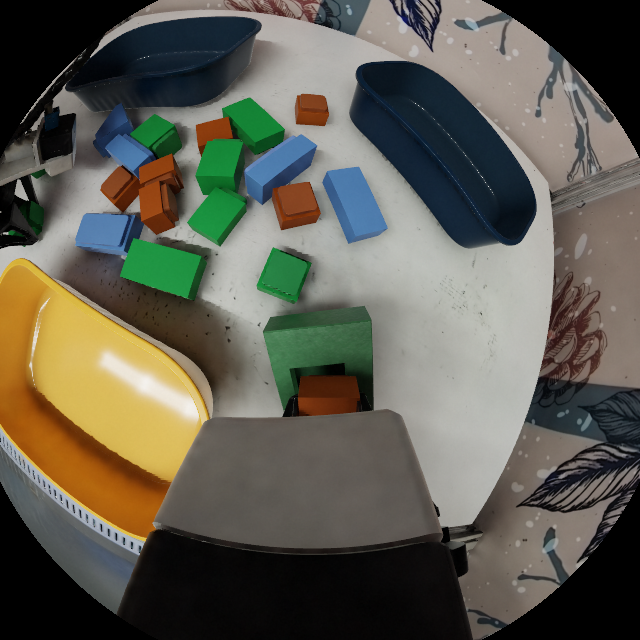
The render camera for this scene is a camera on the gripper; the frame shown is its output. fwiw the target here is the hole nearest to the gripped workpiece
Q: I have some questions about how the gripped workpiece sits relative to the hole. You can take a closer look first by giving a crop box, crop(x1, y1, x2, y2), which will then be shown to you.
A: crop(260, 310, 400, 450)
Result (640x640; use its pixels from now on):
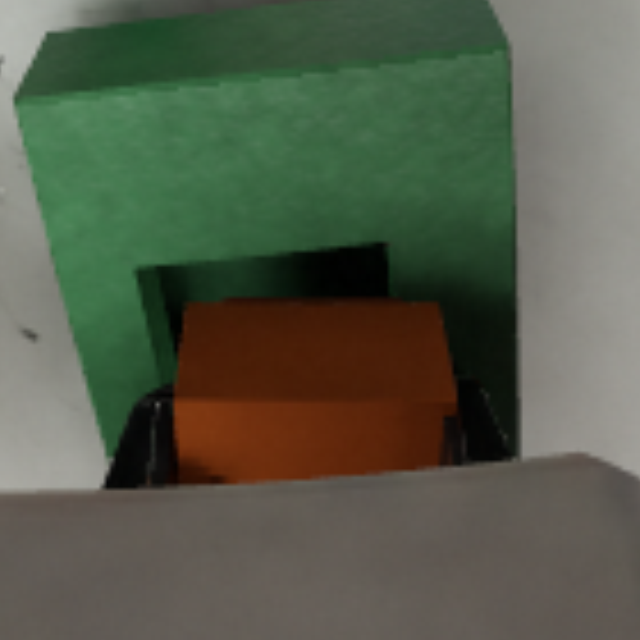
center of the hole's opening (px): [276, 356]
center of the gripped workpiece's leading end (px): [310, 374]
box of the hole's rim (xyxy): [133, 241, 406, 455]
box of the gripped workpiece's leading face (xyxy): [209, 294, 414, 444]
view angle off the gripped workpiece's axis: 39 degrees
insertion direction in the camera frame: [0.00, -0.38, 0.93]
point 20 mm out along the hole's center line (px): [277, 454]
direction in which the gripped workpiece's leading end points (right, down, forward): [0.01, -0.39, 0.92]
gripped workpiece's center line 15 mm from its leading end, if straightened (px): [313, 448]
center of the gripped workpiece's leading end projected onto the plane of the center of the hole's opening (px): [309, 358]

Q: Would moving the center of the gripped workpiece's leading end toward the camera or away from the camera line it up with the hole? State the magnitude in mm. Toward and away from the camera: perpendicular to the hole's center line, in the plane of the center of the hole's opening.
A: 0 mm

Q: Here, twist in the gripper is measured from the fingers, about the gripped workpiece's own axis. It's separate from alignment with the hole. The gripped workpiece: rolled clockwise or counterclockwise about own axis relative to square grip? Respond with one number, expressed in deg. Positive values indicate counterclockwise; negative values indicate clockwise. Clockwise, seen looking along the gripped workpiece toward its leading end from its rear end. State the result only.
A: -5

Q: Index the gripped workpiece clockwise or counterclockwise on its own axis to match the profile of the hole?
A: counterclockwise

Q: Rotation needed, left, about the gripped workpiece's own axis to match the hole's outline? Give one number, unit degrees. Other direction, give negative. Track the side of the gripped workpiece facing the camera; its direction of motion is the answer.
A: 7

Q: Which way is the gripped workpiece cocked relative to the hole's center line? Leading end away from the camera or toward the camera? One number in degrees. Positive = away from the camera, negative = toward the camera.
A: -1
